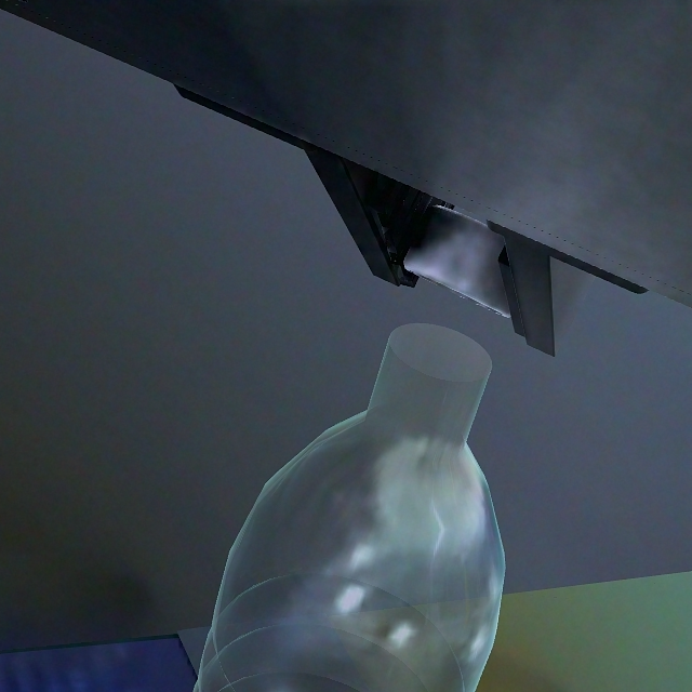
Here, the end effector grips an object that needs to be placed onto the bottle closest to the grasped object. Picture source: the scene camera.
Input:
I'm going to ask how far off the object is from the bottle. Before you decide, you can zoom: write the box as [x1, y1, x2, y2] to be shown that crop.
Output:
[350, 210, 570, 430]
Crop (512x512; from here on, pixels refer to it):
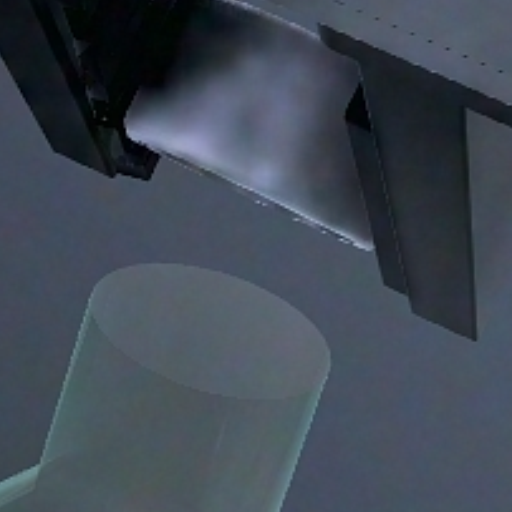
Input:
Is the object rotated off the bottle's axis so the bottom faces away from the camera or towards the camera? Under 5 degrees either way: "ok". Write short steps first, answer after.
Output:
If it were straight, the object would be seen about 64° from end-on
It's seen about 92° from end-on
Its back end leans 92 - 64 = 28° away from the camera, so its bottom points towards the camera
Answer: Towards
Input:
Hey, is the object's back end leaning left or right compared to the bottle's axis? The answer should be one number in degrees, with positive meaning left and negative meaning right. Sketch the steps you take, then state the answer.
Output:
Bottom at (248, 193)
10 mm back along its center line: (298, 88)
If it were straight, that would be at (280, 92)
The difference has a component of 15.6 px right
At about 11.74 px/mm, that's 15.6 / 11.74 = 1.3 mm
Its back end leans asin(1.3 / 10) = 7° that way, so its bottom points left
Answer: -7
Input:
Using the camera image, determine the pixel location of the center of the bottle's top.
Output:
(211, 329)
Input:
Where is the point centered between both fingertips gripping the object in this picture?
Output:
(329, 105)
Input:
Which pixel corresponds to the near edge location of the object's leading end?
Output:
(259, 193)
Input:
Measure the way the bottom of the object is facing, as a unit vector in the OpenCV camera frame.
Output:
[-0.43, 0.90, 0.04]
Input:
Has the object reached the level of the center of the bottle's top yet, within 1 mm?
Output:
No
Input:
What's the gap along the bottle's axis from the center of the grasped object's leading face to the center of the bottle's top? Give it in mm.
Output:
13.7 mm
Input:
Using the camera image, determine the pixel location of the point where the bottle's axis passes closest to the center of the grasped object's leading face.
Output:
(254, 197)
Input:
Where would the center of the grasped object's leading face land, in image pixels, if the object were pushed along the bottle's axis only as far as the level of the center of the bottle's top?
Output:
(205, 325)
